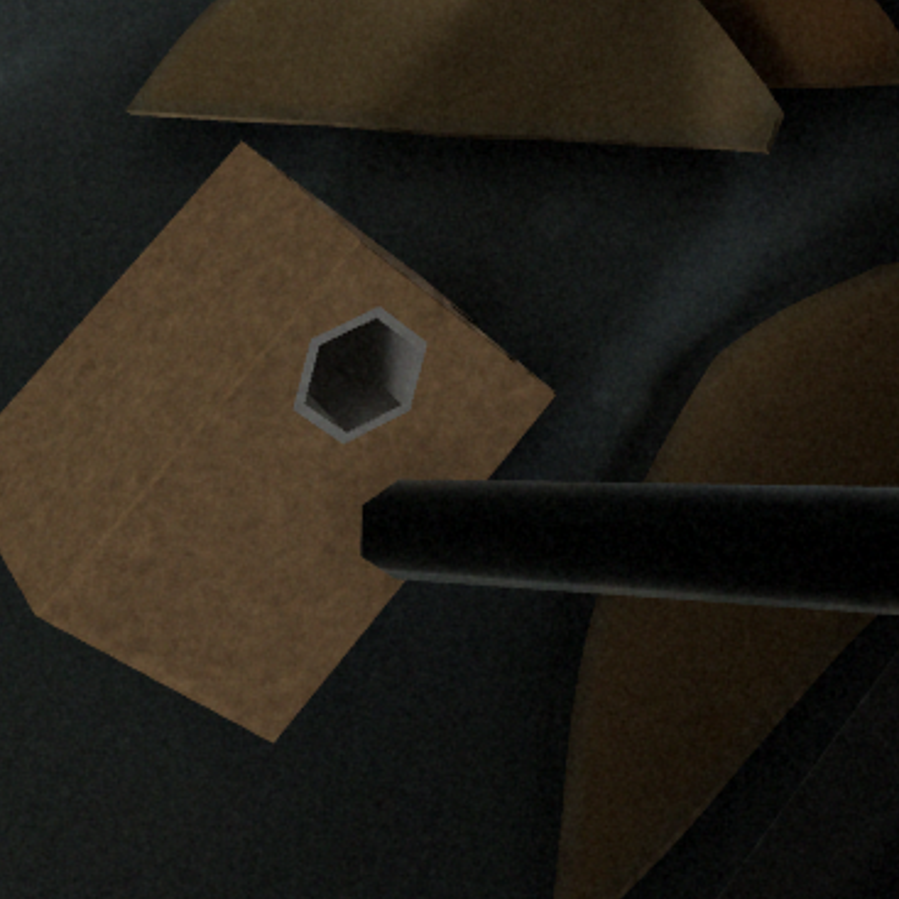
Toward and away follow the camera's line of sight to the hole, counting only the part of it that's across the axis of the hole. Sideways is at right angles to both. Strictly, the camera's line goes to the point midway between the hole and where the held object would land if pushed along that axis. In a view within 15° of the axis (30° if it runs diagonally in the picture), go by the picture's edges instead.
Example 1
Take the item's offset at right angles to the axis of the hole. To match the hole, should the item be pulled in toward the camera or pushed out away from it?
Pulled in

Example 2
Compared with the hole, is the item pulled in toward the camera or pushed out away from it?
Pushed out

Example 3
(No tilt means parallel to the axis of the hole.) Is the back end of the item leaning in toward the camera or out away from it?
toward

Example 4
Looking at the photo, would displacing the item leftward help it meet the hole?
No

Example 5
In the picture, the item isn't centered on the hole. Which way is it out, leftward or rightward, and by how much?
Leftward, 7.7 mm

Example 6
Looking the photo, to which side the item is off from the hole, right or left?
Left

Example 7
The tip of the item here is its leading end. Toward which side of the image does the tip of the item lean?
Left

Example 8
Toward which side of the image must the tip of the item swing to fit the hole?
Right

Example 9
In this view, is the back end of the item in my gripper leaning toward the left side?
No
